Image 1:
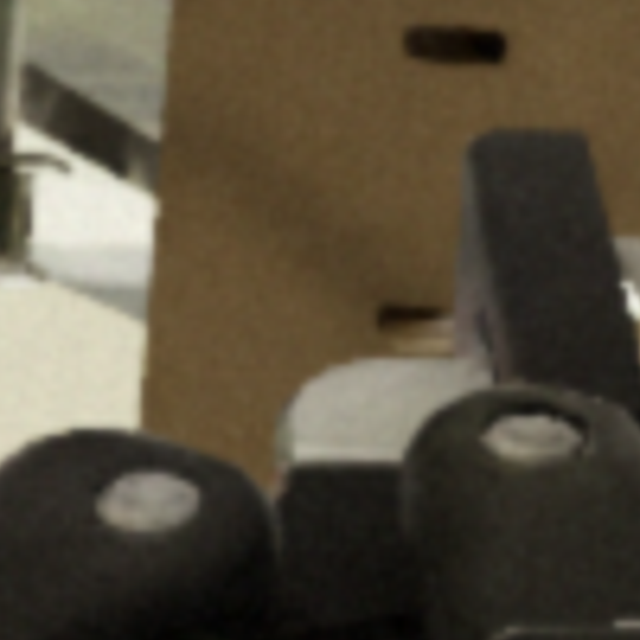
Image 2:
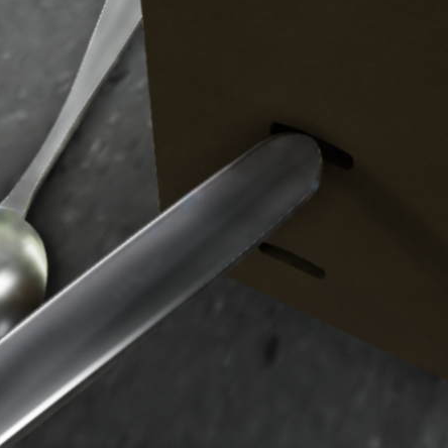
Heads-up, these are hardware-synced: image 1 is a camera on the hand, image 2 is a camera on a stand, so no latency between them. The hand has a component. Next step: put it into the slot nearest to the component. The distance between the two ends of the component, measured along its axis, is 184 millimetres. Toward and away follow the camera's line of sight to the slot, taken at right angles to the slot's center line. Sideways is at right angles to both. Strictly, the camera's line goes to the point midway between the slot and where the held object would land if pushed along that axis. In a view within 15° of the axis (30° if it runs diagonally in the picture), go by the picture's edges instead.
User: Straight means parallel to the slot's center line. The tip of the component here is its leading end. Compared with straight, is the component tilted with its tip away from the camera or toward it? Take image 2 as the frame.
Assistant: It's tilted with its tip toward the camera.
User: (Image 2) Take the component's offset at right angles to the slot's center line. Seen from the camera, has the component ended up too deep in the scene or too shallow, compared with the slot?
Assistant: Too shallow
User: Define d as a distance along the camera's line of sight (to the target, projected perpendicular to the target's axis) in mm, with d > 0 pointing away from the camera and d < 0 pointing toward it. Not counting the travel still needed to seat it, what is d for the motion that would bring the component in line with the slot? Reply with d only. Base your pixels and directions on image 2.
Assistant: 2
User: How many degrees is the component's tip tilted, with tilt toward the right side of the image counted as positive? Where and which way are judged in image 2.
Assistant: 19°
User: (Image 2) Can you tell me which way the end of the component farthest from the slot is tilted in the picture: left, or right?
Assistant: Left
